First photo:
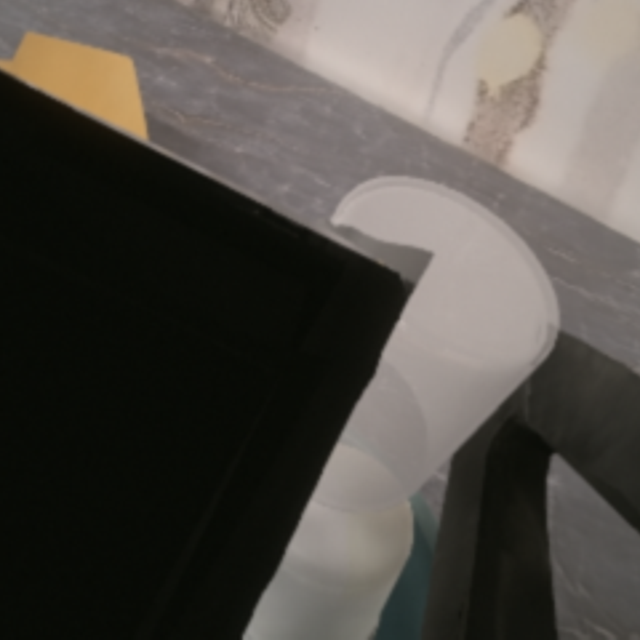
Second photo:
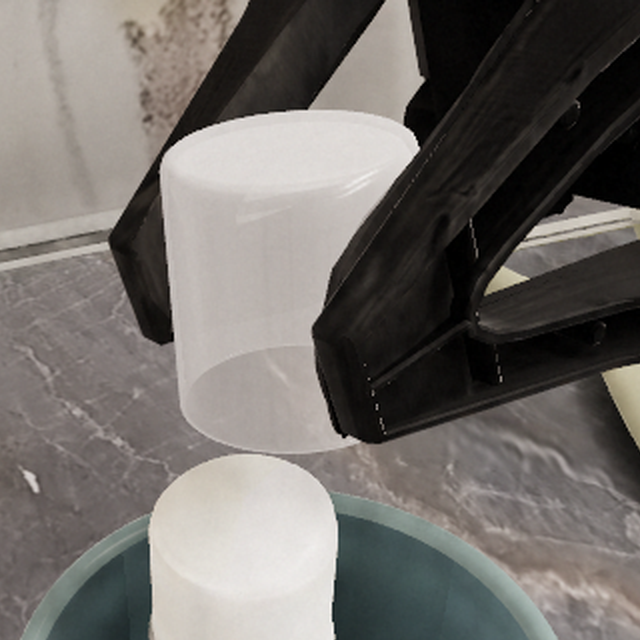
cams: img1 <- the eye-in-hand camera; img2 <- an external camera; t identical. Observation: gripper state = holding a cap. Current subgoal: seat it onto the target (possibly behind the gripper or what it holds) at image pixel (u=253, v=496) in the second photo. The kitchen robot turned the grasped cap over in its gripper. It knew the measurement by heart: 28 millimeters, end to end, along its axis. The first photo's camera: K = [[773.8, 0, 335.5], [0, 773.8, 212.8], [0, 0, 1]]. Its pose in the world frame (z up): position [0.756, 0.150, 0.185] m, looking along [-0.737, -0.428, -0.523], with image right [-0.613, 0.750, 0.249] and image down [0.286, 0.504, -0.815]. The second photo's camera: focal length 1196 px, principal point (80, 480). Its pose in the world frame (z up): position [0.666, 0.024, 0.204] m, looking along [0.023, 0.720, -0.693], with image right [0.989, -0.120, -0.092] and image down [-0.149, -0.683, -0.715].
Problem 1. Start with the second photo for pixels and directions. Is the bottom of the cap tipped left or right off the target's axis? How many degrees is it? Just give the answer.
4° right
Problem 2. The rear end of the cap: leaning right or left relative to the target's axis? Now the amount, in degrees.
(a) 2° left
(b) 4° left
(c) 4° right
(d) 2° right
b
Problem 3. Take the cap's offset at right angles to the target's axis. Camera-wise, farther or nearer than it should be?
Nearer
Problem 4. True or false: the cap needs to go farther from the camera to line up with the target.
True
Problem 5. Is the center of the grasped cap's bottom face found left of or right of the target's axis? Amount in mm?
4.5 mm right
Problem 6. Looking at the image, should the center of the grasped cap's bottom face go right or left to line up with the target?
left
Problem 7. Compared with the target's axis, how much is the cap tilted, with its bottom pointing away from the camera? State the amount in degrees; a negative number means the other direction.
-12
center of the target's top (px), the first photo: (339, 498)
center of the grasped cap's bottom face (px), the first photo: (339, 411)
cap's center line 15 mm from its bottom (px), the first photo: (395, 336)
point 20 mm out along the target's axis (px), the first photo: (380, 396)
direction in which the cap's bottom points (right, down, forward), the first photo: [-0.41, 0.69, 0.59]
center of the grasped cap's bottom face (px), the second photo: (295, 394)
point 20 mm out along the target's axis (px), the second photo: (254, 368)
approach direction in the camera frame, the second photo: [0.09, 0.71, 0.69]
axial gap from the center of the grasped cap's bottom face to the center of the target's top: 17.7 mm
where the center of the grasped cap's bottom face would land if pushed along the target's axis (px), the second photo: (290, 506)
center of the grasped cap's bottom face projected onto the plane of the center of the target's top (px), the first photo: (305, 502)
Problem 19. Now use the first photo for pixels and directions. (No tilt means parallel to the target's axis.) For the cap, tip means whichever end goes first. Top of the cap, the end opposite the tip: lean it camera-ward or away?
Away
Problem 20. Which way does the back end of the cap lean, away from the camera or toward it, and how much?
Toward the camera, 4 degrees.
